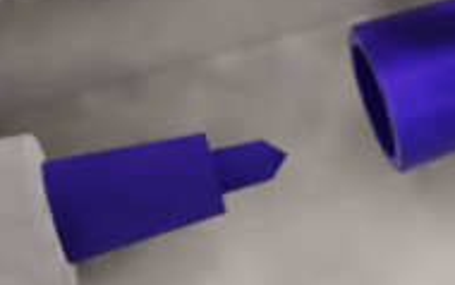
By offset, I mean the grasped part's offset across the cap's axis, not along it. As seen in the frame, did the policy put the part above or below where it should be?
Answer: Below
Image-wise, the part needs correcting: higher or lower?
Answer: Higher
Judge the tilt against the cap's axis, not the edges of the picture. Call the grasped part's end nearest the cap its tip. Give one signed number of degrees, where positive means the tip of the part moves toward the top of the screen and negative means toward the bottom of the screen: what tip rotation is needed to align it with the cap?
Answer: 4
